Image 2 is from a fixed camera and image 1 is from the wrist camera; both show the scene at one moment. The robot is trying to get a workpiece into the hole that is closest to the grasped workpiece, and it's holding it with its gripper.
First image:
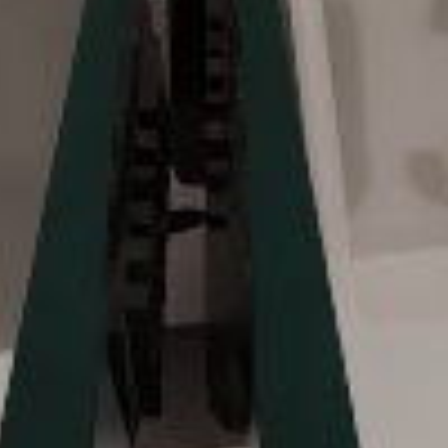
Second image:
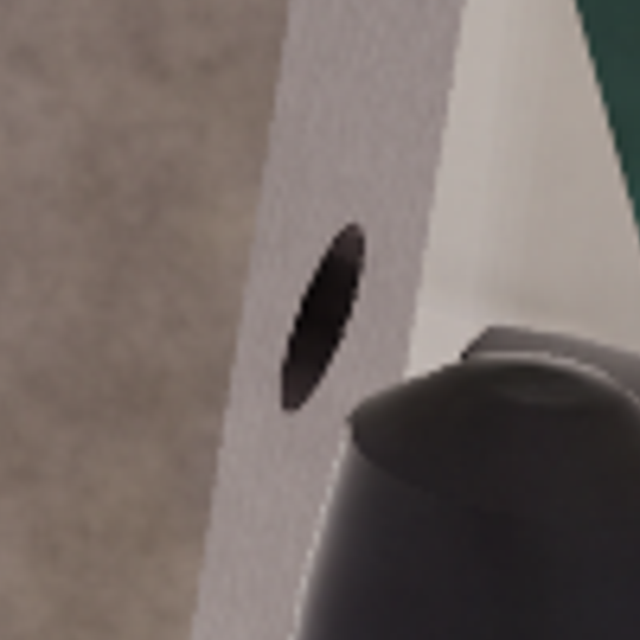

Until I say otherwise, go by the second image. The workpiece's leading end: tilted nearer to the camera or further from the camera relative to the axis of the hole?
Further

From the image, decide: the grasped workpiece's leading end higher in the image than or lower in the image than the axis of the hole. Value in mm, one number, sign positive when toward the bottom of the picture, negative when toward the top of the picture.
-0.4

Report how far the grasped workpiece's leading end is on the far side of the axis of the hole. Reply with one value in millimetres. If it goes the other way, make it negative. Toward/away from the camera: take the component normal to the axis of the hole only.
-4.7

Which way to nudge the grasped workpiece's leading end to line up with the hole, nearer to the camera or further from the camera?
Further
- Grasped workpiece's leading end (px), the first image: (194, 184)
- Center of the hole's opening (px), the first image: (172, 221)
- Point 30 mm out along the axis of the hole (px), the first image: (136, 27)
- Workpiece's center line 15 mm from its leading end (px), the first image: (191, 85)
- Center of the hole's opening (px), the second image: (322, 317)
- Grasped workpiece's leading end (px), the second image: (479, 342)
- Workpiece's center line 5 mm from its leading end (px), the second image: (607, 380)
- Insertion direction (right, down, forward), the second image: [-0.95, -0.21, 0.24]
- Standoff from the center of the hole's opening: 6.8 mm
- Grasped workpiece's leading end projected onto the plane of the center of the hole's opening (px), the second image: (298, 300)
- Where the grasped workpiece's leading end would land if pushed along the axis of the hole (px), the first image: (201, 226)
